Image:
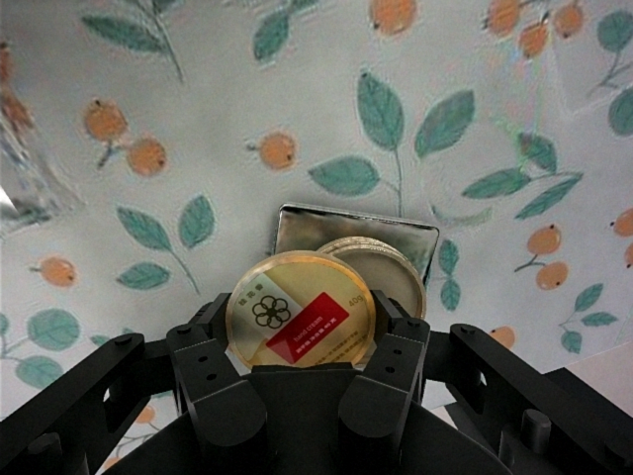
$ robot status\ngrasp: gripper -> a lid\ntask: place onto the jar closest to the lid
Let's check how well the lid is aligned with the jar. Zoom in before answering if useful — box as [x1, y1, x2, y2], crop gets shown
[170, 85, 560, 475]
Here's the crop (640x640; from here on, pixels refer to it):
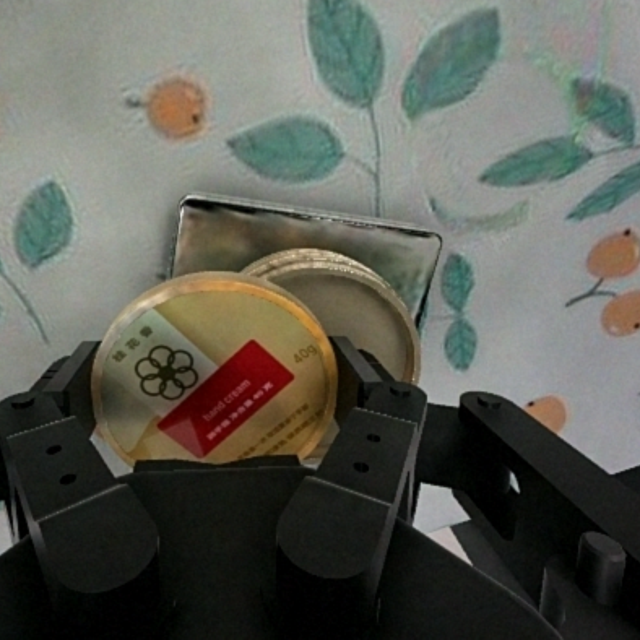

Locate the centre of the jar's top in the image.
(314, 372)

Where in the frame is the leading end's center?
(216, 382)

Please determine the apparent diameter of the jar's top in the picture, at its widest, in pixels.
221 px

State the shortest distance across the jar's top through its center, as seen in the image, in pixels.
194 px

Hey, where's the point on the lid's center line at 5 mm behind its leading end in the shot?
(216, 391)

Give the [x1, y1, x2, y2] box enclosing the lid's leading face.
[96, 270, 333, 476]

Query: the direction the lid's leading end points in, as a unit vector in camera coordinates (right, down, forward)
[-0.06, -0.29, 0.95]

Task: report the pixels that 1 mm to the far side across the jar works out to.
2.7

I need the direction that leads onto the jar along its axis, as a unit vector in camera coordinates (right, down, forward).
[-0.05, -0.24, 0.97]

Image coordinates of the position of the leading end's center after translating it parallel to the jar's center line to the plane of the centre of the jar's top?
(216, 376)

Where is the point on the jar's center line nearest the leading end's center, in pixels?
(316, 377)

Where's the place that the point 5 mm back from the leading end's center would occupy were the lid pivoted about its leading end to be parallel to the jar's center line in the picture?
(216, 391)

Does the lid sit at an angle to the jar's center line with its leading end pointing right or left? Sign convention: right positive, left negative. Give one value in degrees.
0

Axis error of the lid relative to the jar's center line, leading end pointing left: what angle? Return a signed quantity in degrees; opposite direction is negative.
0

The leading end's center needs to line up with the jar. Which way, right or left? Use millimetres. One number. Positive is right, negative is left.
31.3

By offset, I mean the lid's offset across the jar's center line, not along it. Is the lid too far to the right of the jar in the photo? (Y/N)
N

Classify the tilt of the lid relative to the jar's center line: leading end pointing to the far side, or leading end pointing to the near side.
near side

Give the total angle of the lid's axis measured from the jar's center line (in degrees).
3 degrees
